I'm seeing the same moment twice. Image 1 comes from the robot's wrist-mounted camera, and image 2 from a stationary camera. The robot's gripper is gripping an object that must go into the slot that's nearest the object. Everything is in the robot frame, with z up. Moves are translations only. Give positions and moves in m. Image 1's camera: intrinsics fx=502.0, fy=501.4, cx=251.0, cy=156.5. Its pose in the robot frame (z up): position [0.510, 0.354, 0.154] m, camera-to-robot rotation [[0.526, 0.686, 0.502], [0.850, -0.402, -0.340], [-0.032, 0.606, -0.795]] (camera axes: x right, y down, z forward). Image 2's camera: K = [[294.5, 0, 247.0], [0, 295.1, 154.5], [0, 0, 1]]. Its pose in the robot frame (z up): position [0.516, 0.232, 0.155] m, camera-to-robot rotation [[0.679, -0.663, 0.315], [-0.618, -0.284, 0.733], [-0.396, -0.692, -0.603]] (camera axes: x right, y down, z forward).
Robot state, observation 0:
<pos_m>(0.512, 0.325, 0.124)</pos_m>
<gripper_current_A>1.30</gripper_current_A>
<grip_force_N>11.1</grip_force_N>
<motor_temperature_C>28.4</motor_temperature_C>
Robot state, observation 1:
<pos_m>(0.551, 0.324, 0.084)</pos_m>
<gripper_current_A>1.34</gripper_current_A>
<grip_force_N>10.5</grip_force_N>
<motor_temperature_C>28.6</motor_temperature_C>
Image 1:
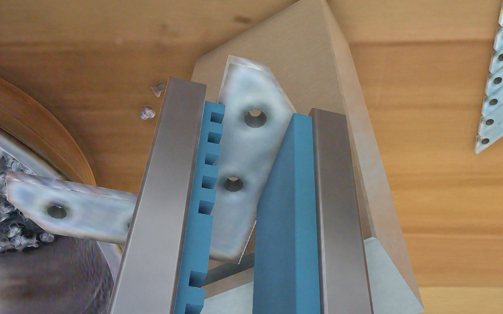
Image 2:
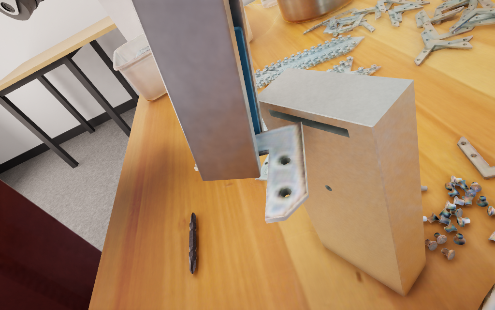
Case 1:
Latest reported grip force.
10.5 N
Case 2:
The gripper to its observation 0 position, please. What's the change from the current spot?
(-0.039, 0.001, 0.040)
